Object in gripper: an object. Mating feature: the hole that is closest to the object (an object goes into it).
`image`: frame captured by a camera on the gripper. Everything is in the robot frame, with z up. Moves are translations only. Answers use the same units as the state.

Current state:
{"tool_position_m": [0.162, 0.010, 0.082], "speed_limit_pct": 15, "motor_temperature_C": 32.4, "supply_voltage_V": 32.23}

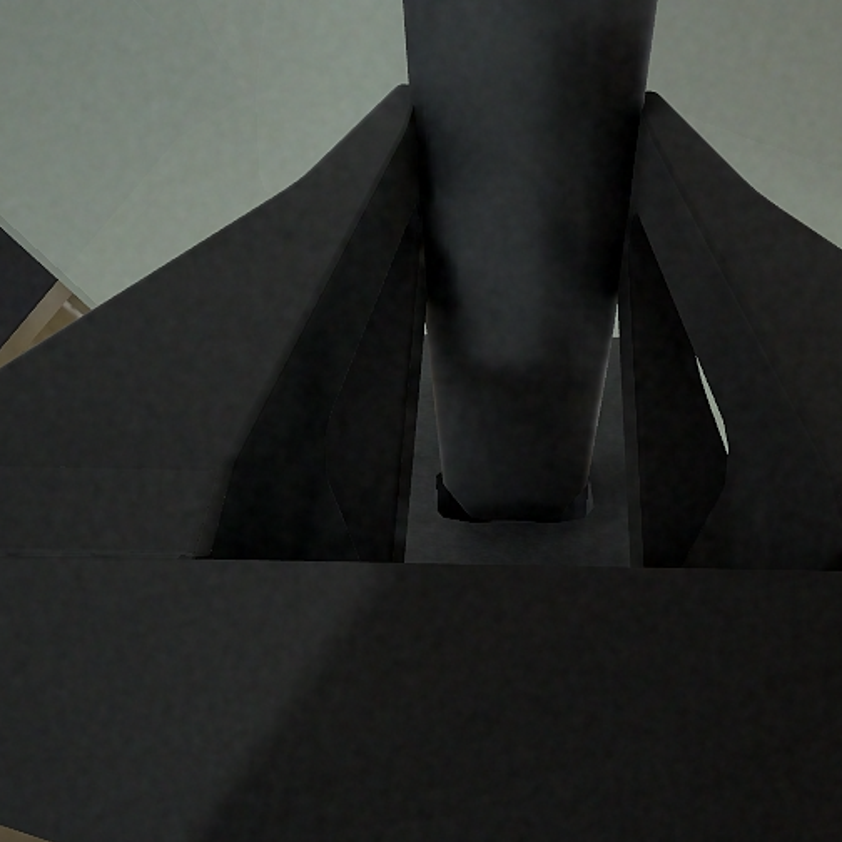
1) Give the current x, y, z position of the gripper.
[0.162, 0.010, 0.082]
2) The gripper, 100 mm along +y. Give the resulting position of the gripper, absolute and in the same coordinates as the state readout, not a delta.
[0.162, 0.110, 0.082]
